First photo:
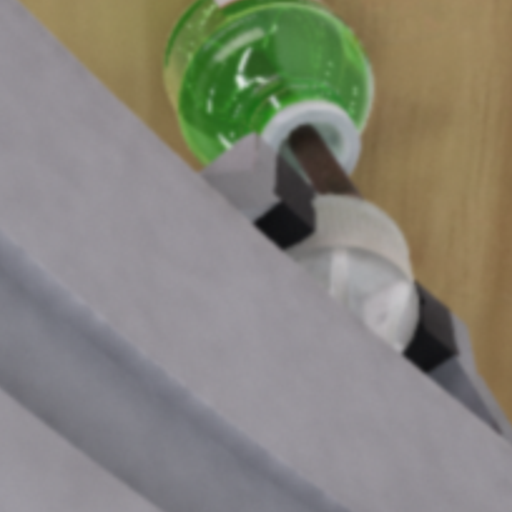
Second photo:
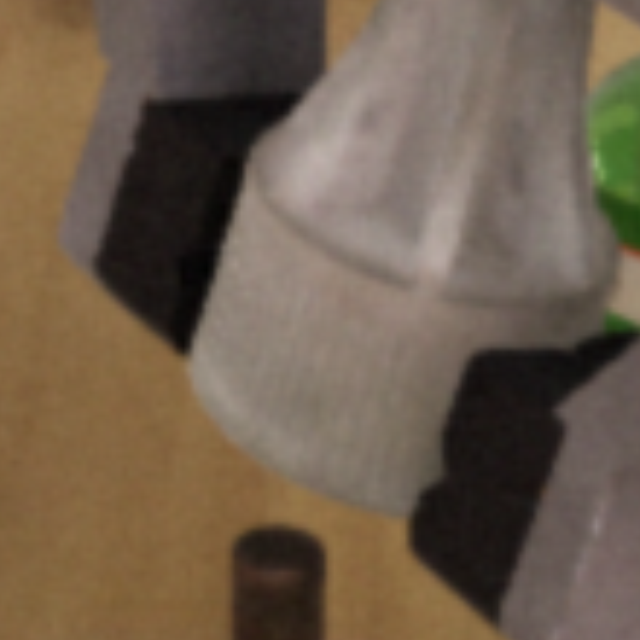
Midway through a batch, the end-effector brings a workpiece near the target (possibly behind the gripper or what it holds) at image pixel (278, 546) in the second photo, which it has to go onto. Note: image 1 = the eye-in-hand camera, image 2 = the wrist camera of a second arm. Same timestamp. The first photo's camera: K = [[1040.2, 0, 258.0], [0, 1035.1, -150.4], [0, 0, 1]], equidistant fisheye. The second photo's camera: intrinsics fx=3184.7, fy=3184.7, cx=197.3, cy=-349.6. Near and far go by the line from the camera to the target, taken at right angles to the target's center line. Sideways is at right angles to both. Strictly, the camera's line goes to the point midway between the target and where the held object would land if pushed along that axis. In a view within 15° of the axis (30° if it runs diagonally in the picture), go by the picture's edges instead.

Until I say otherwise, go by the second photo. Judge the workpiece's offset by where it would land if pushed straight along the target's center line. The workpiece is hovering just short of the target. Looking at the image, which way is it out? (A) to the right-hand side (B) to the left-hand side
A

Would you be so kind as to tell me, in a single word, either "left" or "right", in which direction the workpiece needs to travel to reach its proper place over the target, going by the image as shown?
left

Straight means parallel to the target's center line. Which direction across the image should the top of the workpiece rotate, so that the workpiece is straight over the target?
Left

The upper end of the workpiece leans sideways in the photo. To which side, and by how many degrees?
Right, 13°

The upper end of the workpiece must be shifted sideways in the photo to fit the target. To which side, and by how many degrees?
Left, 13°

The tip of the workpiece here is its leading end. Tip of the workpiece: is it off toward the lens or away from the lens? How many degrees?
Away from the lens, 3°

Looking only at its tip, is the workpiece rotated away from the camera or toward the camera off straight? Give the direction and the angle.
Away from the camera, 3°

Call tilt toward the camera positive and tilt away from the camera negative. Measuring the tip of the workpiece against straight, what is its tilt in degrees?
-3°

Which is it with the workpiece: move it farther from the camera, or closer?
Move it closer to the camera, 4.6 mm.
